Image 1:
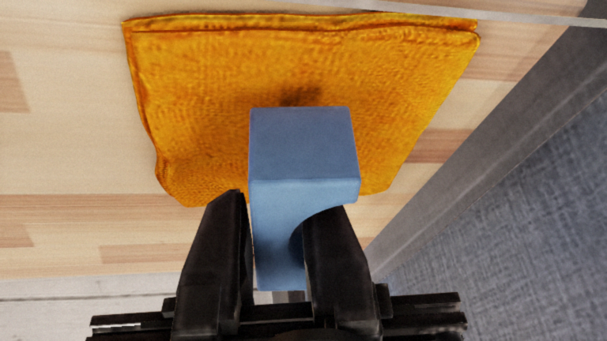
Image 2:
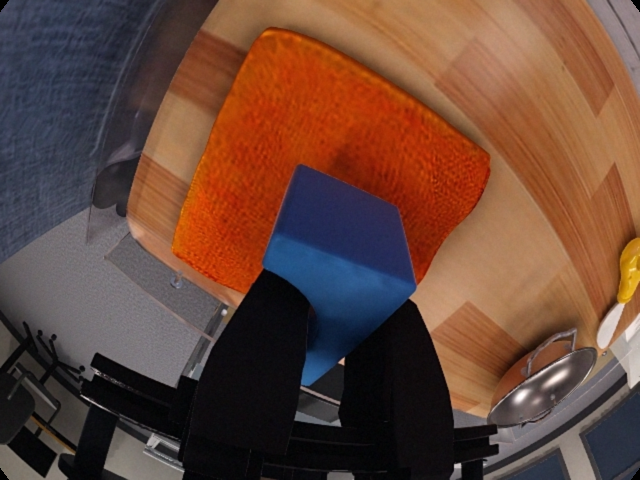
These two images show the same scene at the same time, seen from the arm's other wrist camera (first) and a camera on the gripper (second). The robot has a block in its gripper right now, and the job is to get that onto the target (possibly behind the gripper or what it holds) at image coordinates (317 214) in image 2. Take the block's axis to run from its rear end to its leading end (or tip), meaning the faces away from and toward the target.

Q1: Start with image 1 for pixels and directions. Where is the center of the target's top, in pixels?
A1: (297, 140)

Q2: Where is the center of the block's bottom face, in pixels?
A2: (297, 169)

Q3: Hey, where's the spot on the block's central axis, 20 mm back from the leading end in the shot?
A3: (300, 218)

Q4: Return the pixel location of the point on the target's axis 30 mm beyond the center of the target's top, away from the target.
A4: (308, 214)

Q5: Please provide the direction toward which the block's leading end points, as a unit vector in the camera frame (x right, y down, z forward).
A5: [-0.05, -0.76, 0.65]

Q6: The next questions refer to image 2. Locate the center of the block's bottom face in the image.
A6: (309, 258)

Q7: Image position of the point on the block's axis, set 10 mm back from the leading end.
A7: (305, 281)

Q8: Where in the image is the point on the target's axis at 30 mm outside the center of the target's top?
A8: (307, 256)

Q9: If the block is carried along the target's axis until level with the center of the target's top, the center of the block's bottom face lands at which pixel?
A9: (314, 235)

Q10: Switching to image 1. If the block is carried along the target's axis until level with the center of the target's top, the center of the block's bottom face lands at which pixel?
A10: (291, 128)

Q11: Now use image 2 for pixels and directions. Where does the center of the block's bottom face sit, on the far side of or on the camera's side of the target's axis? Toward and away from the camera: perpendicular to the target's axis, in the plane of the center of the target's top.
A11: far side

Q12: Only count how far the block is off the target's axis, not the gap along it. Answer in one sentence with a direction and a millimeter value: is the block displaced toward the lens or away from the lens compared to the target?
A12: It is displaced 9 mm away from the lens.

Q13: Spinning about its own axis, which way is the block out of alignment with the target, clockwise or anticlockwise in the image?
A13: It's out anticlockwise.

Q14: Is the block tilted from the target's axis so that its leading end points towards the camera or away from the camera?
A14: towards

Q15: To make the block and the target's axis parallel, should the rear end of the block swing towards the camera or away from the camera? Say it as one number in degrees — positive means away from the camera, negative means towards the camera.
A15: -12

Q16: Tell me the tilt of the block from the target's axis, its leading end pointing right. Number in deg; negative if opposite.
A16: -3

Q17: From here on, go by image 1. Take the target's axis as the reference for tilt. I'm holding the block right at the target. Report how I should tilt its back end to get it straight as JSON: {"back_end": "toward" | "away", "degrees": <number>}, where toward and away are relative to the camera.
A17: {"back_end": "away", "degrees": 12}

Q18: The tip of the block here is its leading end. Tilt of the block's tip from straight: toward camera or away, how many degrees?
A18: Away, 12°

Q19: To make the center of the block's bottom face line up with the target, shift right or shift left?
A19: right

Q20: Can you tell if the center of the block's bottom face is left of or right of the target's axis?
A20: left
